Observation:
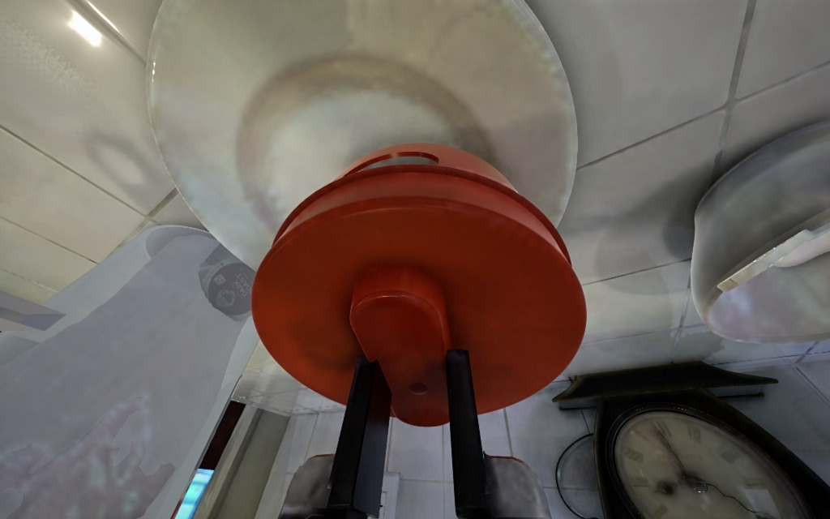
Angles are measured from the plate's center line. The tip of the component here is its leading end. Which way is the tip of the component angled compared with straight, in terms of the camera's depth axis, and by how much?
Away from the camera, 11°

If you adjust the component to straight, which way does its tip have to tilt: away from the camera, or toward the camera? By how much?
Toward the camera, 11 degrees

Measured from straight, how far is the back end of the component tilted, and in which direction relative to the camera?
11°, toward the camera

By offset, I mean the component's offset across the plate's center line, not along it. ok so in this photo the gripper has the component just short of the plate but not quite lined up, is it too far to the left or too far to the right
too far to the right

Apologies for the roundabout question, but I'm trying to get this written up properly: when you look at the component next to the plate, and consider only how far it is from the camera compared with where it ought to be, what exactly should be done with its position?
Move it closer to the camera

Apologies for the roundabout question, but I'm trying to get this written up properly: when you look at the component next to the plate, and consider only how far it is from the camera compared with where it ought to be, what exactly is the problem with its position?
It's too far from the camera
